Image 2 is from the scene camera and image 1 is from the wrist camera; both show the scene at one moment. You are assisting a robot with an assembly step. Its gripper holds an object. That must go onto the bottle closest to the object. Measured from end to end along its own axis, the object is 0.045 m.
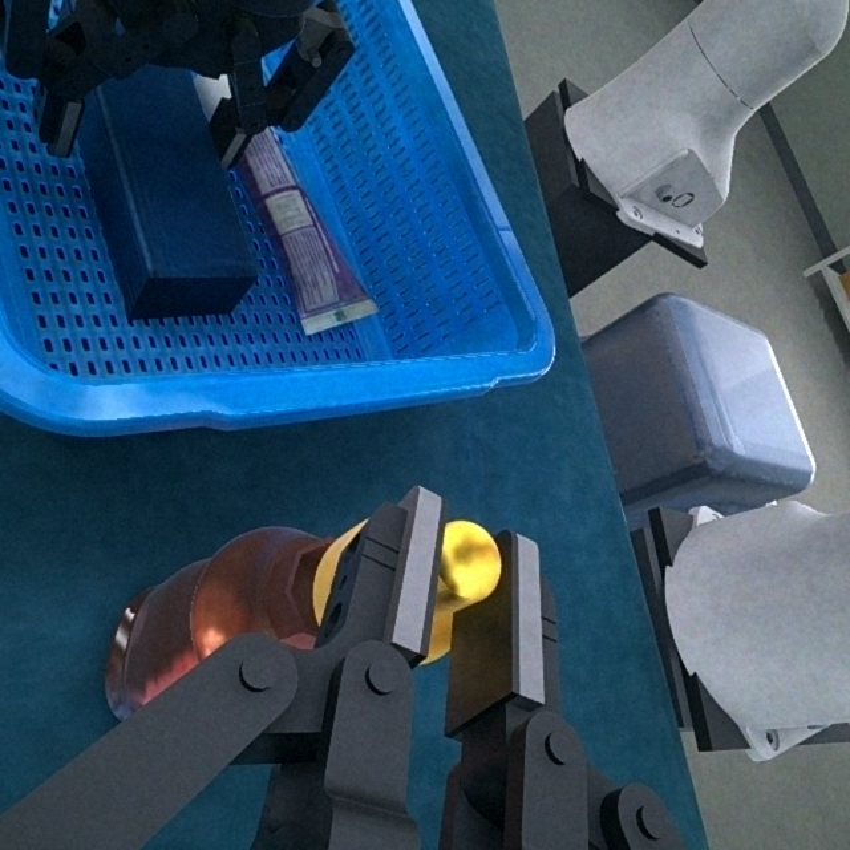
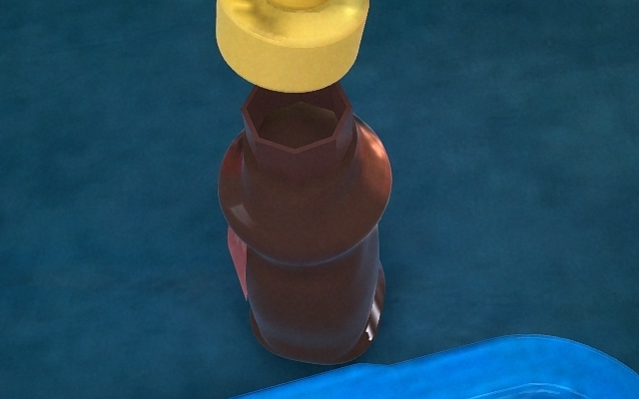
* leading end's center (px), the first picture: (378, 596)
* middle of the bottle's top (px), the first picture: (335, 590)
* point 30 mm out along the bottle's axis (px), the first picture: (395, 563)
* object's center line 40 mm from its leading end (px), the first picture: (456, 564)
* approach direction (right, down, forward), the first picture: [-0.59, 0.39, 0.71]
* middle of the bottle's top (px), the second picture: (296, 106)
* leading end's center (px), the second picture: (287, 41)
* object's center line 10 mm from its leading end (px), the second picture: (291, 11)
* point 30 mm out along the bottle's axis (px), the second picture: (288, 28)
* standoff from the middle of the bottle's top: 19.4 mm
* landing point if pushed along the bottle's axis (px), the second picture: (293, 90)
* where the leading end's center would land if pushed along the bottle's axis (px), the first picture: (340, 611)
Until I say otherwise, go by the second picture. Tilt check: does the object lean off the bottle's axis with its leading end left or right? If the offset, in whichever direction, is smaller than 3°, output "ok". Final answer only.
left
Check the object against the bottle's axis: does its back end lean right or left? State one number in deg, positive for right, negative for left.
10
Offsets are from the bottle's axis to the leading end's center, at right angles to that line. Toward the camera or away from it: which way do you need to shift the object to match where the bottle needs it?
Toward
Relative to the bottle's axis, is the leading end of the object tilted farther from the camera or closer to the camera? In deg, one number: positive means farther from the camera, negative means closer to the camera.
-1
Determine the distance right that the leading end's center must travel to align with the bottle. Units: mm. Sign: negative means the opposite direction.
0.5
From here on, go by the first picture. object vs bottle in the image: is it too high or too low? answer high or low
low
